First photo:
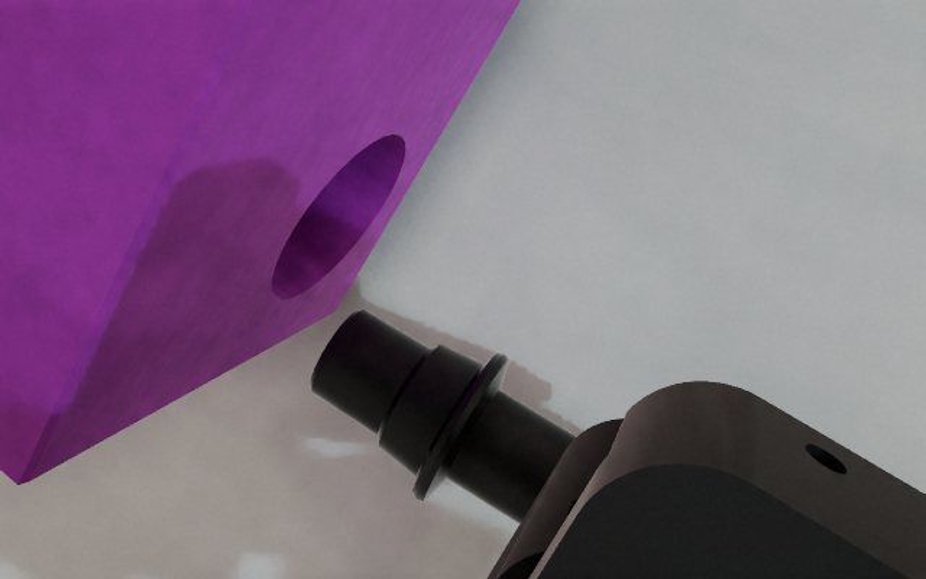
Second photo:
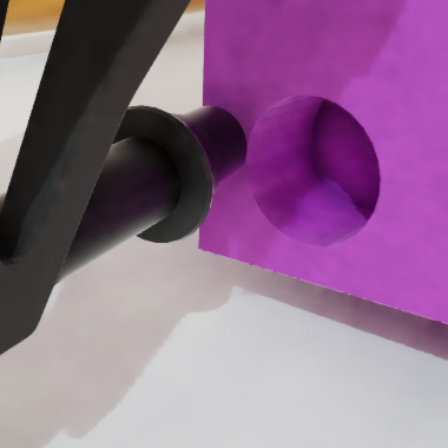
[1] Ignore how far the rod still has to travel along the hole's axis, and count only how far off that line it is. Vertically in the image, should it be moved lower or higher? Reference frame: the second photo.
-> Lower

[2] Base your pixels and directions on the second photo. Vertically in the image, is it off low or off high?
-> High

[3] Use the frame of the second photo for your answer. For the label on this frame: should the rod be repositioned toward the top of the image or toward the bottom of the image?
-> Bottom

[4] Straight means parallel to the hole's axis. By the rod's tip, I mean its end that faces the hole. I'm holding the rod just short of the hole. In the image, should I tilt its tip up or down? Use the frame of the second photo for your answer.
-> Down

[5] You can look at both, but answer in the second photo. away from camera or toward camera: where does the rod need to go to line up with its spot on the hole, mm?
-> toward camera, 11.0 mm

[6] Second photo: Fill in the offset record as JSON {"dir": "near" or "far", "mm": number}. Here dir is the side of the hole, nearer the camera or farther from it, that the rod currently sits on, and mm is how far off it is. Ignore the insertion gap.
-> {"dir": "far", "mm": 11.0}

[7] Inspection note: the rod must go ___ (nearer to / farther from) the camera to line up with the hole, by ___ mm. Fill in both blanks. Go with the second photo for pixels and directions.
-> Nearer to, 11.0 mm

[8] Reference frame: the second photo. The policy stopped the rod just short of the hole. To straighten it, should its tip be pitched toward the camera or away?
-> Its tip should be pitched toward the camera.

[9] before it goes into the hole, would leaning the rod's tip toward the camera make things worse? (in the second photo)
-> no

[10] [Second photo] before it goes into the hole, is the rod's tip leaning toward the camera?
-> no
